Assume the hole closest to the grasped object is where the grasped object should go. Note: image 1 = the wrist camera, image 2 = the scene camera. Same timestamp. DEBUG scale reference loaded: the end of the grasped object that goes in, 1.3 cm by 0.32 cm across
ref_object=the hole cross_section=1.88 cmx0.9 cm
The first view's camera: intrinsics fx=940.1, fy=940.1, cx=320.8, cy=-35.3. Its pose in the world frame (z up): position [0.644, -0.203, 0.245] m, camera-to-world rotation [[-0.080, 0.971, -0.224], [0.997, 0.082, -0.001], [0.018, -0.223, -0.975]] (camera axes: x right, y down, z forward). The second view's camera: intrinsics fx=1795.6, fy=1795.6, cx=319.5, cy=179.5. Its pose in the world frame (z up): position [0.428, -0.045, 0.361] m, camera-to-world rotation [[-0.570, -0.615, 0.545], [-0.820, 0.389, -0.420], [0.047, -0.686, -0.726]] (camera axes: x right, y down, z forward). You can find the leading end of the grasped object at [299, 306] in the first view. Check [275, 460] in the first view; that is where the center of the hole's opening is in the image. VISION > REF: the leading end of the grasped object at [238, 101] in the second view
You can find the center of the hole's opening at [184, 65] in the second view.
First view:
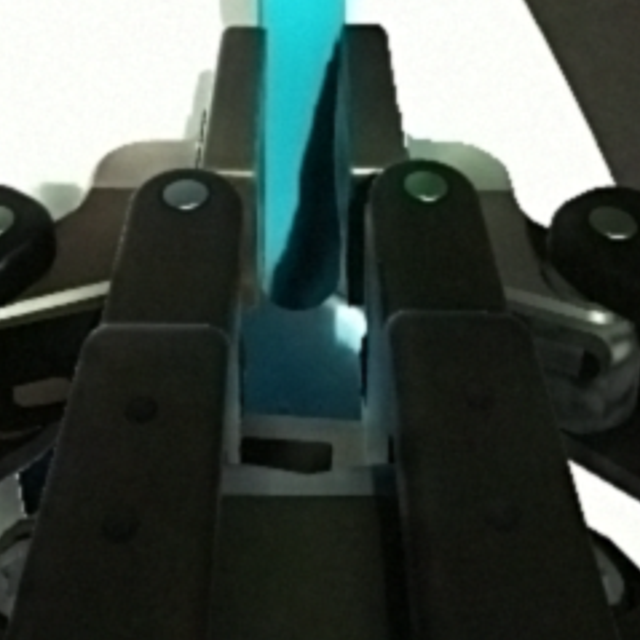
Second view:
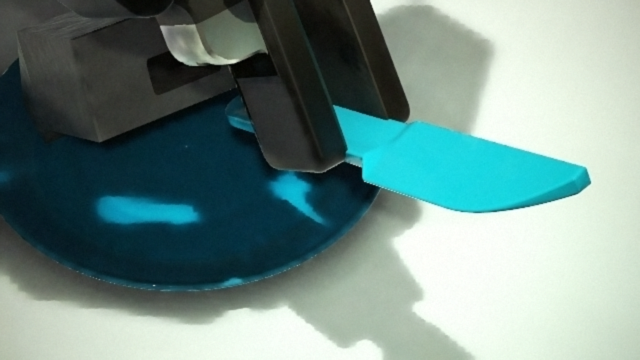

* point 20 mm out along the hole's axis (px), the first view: [274, 363]
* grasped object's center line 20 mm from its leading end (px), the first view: [300, 194]
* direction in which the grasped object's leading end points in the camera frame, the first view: [-0.01, 0.97, 0.26]
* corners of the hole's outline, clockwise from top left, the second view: [145, 59], [212, 33], [222, 70], [155, 96]
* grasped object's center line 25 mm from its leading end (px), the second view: [303, 121]
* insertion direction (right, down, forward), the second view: [-0.56, -0.13, 0.82]
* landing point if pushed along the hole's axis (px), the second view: [177, 90]
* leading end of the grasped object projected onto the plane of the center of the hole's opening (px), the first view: [299, 437]
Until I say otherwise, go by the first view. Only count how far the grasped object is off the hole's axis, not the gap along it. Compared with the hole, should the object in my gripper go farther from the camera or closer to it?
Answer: It should go closer to the camera.
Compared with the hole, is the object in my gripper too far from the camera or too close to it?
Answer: It's too far from the camera.
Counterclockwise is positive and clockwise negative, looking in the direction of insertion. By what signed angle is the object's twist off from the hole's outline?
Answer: +11°
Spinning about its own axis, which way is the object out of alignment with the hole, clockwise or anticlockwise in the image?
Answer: It's out anticlockwise.
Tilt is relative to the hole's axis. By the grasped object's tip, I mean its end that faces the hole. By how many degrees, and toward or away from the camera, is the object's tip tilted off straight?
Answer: 4 degrees, toward the camera.
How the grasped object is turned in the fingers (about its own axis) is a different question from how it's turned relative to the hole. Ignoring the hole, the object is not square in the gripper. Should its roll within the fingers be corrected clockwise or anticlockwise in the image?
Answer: Clockwise
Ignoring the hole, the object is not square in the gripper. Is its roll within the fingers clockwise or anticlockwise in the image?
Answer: Anticlockwise
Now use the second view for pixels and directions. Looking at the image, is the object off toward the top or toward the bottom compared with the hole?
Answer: It's off toward the bottom of the image.
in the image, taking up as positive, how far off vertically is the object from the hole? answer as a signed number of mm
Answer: -6 mm
